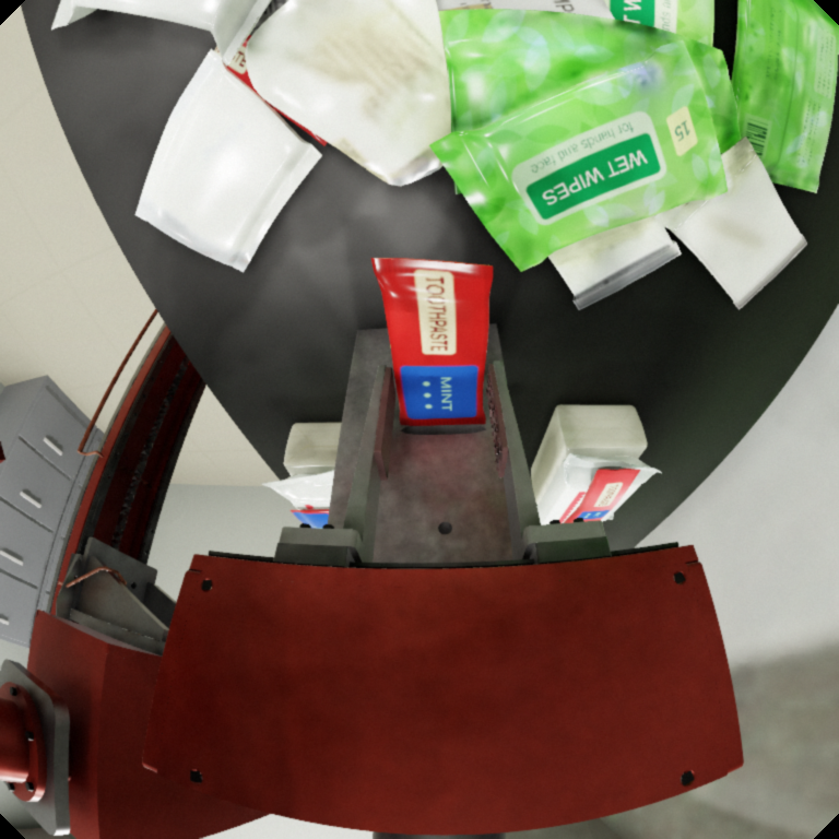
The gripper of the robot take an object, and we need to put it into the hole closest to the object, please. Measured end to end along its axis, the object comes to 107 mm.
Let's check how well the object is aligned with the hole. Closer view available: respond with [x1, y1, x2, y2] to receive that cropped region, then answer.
[340, 220, 610, 490]
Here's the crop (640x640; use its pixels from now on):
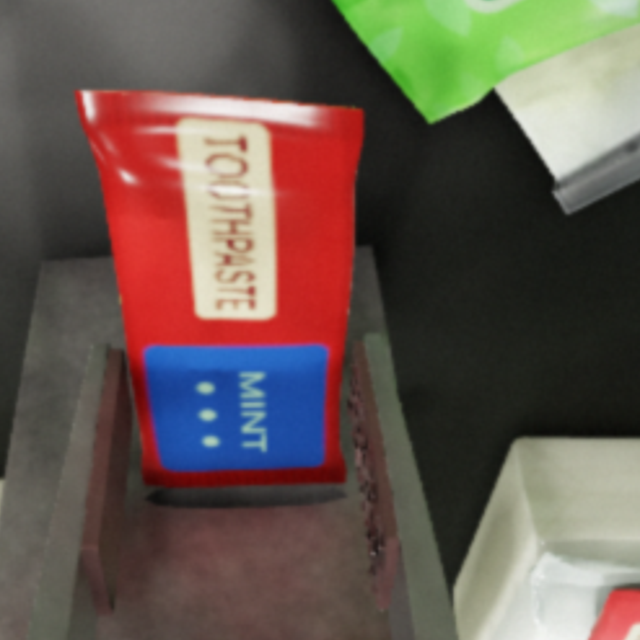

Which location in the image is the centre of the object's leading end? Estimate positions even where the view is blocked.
[244, 484]

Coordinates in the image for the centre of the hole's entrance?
[245, 496]

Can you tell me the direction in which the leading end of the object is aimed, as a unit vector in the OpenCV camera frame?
[0.09, 0.59, 0.80]

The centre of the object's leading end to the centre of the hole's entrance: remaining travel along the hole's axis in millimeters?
1.5 mm

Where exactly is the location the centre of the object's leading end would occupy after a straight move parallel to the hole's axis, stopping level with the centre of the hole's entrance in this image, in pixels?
[245, 488]

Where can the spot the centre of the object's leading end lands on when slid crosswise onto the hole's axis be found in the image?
[245, 493]

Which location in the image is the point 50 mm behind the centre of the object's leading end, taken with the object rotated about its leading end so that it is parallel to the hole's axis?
[237, 337]

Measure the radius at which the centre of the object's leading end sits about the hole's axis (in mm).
2.4 mm
